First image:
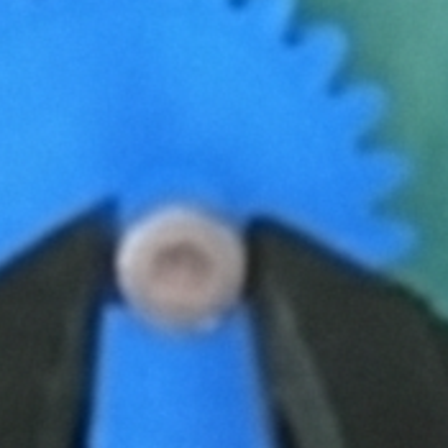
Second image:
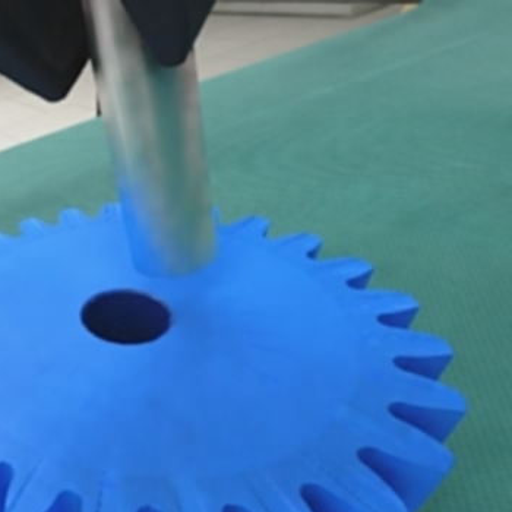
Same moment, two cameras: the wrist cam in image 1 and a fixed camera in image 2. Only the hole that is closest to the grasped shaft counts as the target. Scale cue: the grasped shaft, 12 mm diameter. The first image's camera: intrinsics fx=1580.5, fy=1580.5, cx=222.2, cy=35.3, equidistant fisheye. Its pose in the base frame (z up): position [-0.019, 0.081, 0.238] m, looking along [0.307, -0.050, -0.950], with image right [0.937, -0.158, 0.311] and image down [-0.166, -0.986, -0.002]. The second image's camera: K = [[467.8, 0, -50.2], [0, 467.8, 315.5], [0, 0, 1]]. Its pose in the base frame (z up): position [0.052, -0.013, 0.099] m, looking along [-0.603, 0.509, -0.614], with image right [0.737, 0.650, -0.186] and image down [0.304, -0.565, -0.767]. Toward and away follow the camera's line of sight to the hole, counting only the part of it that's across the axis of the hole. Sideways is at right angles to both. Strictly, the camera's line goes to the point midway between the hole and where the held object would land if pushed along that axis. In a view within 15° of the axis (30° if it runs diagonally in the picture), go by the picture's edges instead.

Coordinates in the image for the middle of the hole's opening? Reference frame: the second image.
(125, 314)
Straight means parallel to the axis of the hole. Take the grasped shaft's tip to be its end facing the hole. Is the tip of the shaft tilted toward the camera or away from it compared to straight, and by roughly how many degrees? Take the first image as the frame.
Away from the camera, 13.0°
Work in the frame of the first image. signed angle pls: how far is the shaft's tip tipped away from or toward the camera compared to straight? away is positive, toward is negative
+13.0°
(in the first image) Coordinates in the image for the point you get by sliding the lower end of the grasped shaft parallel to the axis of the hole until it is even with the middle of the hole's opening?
(150, 196)
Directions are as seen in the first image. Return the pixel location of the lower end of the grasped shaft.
(169, 203)
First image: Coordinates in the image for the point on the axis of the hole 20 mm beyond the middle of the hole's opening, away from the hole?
(167, 272)
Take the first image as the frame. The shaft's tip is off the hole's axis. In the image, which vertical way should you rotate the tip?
Down
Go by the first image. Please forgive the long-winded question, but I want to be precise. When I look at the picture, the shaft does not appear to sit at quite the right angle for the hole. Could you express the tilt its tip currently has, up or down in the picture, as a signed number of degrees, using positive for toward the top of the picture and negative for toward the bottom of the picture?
+7.0°
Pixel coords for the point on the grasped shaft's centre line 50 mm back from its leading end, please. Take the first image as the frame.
(183, 270)
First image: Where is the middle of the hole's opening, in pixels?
(123, 250)
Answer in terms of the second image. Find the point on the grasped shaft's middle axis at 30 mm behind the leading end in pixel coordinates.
(140, 53)
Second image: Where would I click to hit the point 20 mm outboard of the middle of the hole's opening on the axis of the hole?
(132, 204)
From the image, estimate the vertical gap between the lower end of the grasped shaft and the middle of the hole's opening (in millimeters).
8.4 mm
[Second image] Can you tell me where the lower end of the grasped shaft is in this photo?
(174, 260)
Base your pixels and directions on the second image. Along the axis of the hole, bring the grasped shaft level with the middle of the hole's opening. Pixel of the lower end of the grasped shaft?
(169, 302)
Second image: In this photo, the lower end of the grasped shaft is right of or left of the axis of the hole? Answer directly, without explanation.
right
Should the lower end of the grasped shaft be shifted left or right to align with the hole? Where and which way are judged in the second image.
left
